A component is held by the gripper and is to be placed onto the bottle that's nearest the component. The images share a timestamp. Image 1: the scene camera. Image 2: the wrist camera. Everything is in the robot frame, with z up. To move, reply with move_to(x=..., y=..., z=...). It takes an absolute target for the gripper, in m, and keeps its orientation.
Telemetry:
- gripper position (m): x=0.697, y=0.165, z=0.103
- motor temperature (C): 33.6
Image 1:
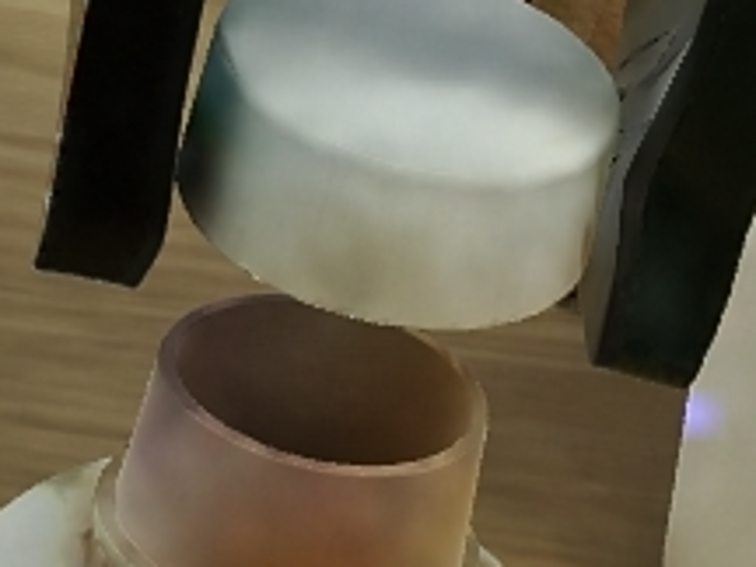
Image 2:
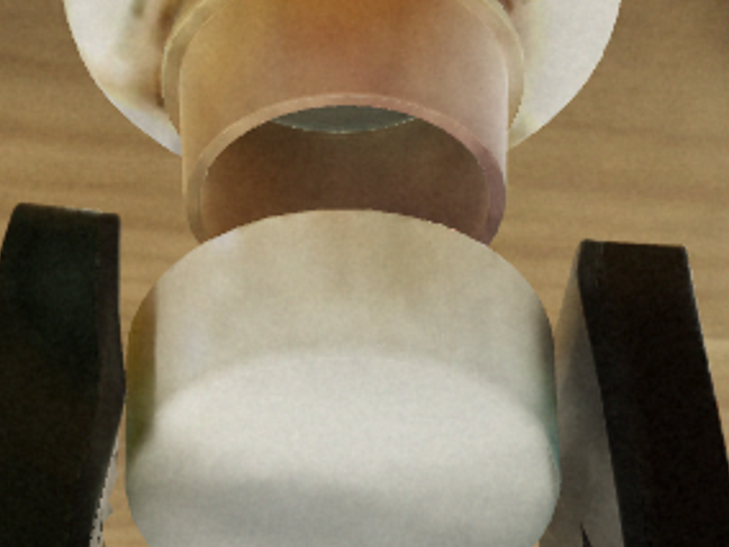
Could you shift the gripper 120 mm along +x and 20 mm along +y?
move_to(x=0.817, y=0.185, z=0.103)

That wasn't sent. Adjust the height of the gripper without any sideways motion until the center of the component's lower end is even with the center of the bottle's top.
move_to(x=0.697, y=0.165, z=0.089)
